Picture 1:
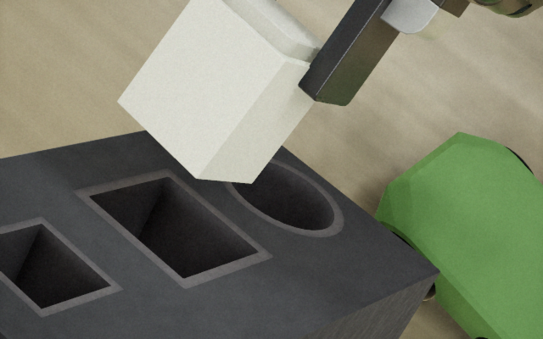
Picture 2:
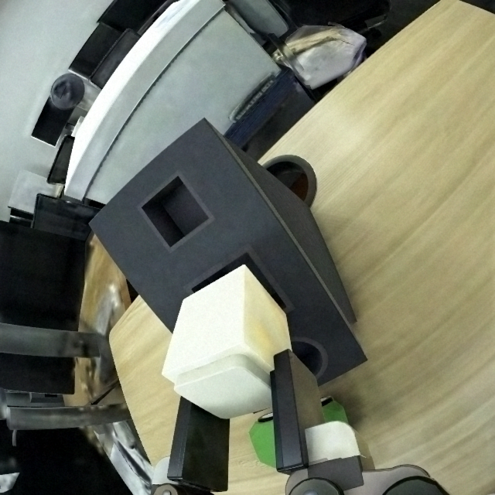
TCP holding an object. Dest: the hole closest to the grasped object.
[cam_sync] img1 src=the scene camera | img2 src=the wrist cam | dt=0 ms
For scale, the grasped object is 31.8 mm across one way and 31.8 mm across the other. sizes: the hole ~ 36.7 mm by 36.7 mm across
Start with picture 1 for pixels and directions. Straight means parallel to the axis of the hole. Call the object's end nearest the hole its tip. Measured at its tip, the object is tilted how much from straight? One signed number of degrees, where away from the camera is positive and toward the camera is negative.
-10°
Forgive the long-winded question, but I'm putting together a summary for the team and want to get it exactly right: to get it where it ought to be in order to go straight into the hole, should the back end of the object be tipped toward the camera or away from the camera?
Toward
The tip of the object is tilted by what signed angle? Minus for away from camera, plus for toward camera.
+10°
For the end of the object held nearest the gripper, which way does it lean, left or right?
right
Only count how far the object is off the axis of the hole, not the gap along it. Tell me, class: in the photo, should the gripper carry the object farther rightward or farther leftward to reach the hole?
It should carry it farther rightward.
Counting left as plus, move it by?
-8 mm
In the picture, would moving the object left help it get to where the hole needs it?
No
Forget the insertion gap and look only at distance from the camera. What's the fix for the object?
Move it away from the camera.
